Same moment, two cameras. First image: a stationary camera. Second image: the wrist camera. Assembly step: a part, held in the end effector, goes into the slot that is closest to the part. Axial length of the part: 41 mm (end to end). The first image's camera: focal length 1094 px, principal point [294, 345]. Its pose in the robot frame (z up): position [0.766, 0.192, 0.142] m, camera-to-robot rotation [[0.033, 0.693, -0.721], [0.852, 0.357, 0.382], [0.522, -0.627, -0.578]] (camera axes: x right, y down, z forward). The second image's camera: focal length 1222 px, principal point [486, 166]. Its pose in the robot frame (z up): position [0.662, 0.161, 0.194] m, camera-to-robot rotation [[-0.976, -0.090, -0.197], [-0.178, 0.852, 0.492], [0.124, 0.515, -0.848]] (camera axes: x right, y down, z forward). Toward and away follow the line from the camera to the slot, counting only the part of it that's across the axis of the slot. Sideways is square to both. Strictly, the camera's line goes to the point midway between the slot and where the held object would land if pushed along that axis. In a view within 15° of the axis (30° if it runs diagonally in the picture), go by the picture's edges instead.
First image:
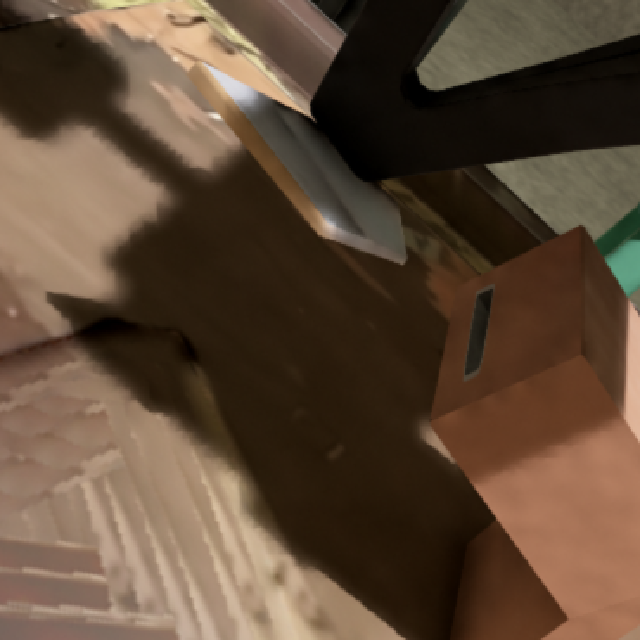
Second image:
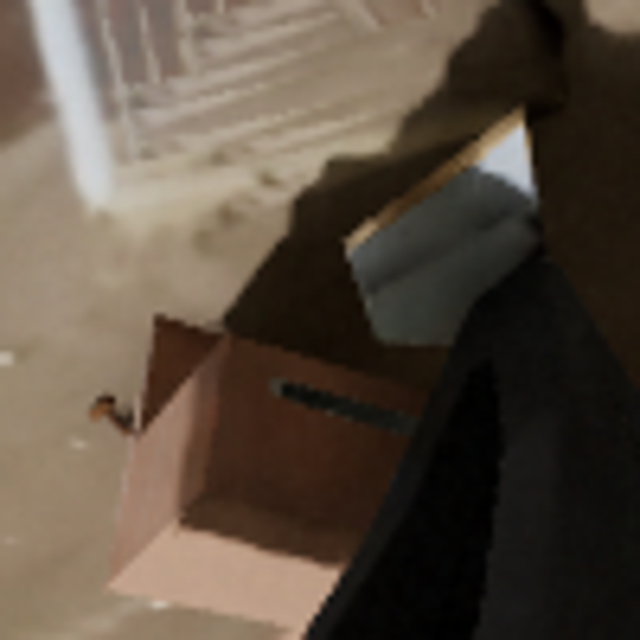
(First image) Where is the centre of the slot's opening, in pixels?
[479, 329]
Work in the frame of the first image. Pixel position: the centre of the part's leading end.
[406, 250]
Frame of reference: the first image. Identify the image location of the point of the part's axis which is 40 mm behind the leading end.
[198, 74]
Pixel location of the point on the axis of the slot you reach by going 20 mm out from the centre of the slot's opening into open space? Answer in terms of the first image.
[411, 228]
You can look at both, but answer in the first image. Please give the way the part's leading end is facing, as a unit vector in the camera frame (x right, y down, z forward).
[0.75, 0.57, 0.33]
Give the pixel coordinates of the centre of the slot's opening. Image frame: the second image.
[362, 412]
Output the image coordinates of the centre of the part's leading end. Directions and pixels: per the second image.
[400, 343]
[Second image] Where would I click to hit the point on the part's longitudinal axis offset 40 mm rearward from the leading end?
[513, 121]
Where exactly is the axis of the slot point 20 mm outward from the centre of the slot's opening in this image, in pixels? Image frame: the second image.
[429, 354]
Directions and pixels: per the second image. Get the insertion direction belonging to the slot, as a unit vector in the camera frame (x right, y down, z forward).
[-0.51, 0.53, 0.67]
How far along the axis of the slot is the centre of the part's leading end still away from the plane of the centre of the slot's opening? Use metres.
0.0185 m
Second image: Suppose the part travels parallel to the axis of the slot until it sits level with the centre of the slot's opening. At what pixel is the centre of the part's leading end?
[340, 398]
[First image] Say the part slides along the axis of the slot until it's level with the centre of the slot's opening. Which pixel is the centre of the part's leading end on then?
[470, 344]
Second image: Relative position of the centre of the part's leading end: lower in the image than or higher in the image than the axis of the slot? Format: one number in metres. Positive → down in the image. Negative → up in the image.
-0.0037
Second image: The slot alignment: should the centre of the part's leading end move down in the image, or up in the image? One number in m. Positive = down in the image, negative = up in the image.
0.0037
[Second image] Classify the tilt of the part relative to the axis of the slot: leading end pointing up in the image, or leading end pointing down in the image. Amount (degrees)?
down, 14°
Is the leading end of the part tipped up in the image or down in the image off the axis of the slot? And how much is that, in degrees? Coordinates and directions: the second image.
down, 14°
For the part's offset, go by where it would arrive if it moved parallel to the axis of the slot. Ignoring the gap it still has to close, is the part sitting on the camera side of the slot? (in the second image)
Yes
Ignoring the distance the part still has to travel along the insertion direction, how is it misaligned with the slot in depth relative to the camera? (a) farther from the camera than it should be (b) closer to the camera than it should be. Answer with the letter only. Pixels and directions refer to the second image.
b
